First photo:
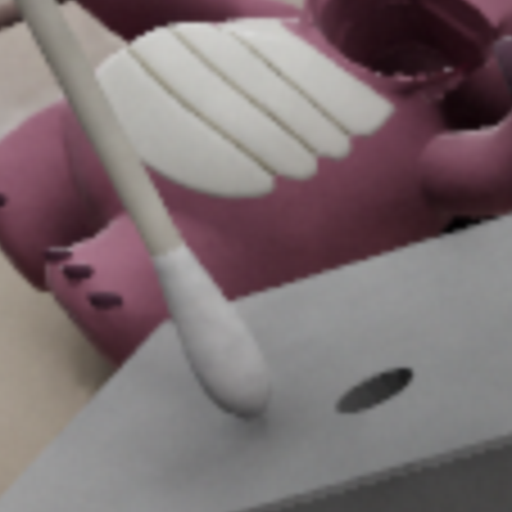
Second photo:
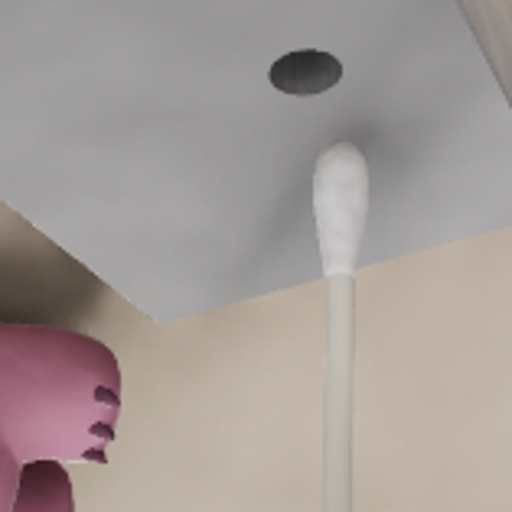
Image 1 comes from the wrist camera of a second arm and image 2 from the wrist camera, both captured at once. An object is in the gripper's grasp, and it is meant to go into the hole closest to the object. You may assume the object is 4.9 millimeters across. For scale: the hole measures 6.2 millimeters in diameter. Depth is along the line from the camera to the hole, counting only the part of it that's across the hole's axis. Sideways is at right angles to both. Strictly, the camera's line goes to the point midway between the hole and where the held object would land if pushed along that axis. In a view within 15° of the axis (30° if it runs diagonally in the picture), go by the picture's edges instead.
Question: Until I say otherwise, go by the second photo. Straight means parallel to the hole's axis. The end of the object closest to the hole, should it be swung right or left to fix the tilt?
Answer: It should be swung left.
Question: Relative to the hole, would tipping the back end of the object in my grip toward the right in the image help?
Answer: Yes
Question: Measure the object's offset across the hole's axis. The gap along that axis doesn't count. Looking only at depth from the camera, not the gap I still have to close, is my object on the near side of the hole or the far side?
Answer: It's on the far side.
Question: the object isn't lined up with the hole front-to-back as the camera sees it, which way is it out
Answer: back, away from the camera
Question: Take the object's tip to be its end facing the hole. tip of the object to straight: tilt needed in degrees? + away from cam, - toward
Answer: +3°
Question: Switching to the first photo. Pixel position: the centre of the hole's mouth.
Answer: (374, 390)
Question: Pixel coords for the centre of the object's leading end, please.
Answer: (256, 417)
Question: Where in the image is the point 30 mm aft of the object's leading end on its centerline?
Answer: (56, 41)
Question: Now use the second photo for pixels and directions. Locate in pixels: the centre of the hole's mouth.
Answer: (305, 73)
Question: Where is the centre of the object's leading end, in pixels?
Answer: (341, 140)
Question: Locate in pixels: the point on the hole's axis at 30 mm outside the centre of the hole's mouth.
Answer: (339, 399)
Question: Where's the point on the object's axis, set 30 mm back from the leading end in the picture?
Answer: (338, 456)
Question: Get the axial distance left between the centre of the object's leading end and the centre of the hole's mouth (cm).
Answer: 0.02 cm
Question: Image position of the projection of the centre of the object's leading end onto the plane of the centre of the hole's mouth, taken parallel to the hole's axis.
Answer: (341, 138)
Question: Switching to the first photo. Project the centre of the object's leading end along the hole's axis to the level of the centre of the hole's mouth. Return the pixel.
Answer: (258, 420)
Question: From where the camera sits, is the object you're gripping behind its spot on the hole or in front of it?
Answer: Behind
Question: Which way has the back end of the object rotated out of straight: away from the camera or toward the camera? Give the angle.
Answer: Away from the camera, 6°
